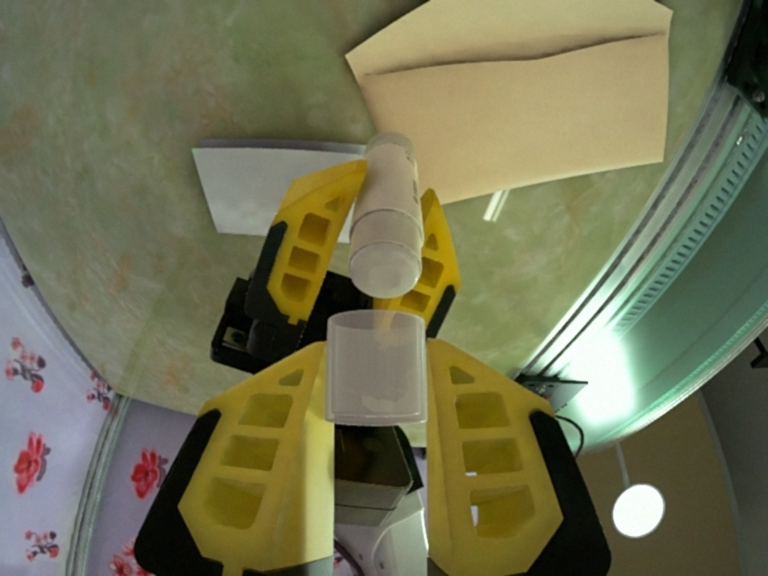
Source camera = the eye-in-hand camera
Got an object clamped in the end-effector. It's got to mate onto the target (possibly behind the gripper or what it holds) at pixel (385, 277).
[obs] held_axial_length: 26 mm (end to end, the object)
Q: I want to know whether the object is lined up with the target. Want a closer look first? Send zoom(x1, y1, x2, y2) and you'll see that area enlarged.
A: zoom(240, 210, 480, 450)
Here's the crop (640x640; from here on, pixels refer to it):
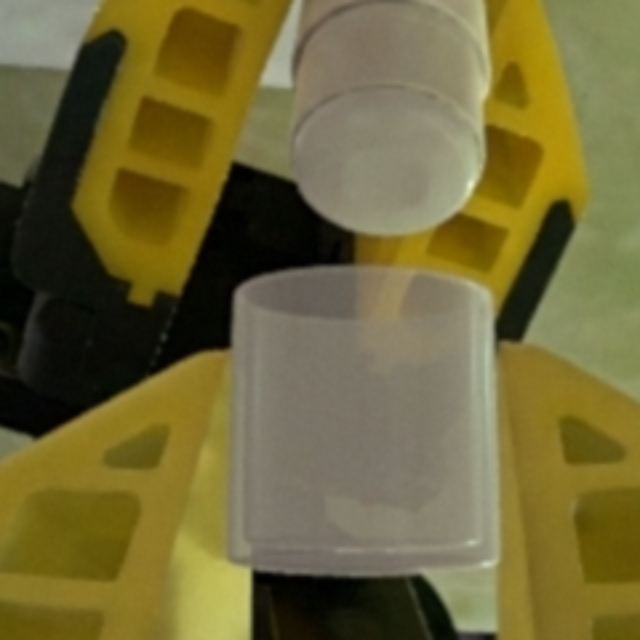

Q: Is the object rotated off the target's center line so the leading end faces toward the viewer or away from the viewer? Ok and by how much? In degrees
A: 26° toward

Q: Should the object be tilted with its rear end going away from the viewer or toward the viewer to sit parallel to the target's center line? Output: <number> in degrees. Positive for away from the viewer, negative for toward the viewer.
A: -26

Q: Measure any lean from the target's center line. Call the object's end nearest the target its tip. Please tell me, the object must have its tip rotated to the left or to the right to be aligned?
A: To the right.

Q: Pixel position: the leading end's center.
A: (363, 296)

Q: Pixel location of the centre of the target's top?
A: (386, 181)

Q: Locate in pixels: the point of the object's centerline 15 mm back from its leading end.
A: (363, 448)

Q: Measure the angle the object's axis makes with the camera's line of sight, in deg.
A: 77

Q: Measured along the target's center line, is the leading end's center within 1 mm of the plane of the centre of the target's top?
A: no

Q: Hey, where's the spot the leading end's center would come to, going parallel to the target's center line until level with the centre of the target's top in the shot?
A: (367, 181)
